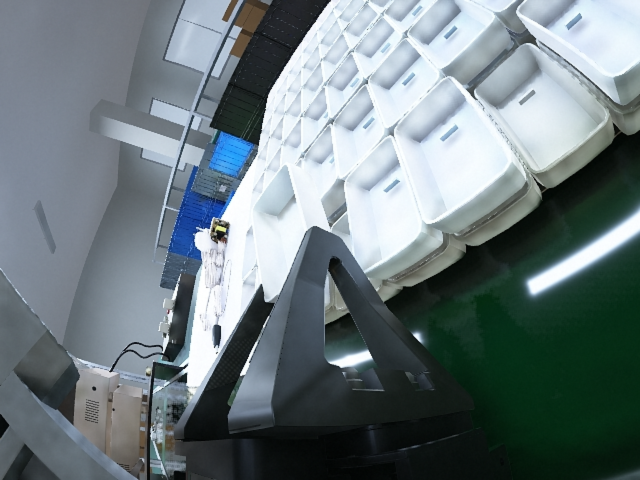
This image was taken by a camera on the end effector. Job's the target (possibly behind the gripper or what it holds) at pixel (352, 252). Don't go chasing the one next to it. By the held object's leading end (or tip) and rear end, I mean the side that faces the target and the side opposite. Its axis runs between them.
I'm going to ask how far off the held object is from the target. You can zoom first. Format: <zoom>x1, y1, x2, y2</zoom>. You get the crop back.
<zoom>230, 110, 490, 370</zoom>
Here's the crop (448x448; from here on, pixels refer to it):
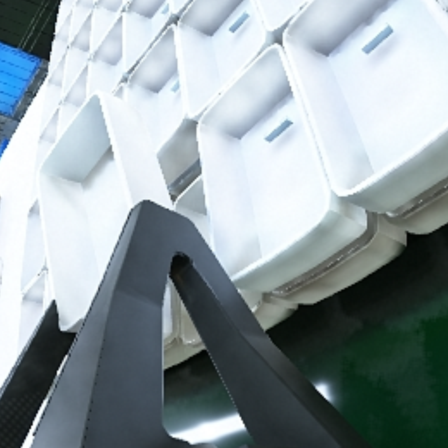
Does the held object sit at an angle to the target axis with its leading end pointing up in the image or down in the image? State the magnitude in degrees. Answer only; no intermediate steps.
up, 3°
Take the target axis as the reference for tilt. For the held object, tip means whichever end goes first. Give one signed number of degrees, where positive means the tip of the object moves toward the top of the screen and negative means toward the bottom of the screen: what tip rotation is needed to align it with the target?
-3
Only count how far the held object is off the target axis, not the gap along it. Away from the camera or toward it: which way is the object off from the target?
toward
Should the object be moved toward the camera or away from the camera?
away from the camera
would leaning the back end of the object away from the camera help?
yes
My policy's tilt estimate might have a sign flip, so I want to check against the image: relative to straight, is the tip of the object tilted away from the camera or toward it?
The tip is tilted away from the camera.
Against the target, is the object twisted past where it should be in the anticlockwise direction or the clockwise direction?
anticlockwise
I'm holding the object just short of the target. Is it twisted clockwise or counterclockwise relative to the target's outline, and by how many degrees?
Counterclockwise, 8 degrees.
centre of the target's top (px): (210, 245)
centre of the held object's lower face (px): (131, 218)
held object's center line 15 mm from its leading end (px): (86, 206)
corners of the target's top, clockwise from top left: (170, 201), (237, 139), (267, 307), (181, 353)
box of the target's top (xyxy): [170, 139, 267, 353]
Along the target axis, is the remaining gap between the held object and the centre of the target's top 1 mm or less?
no
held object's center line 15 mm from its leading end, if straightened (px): (83, 203)
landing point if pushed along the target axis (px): (219, 246)
